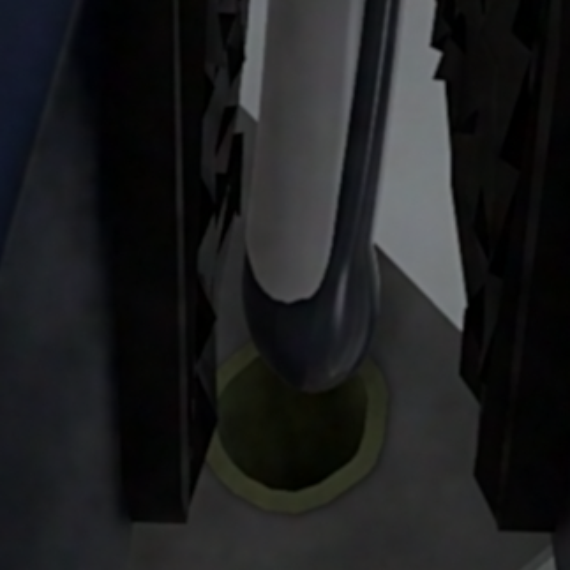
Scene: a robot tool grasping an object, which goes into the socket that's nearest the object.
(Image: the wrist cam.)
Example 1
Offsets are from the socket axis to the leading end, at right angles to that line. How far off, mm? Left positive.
-2.4 mm
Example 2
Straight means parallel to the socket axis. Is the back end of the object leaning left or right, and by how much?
Right, 13°
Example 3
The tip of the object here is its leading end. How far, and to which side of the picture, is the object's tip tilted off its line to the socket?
13° to the left
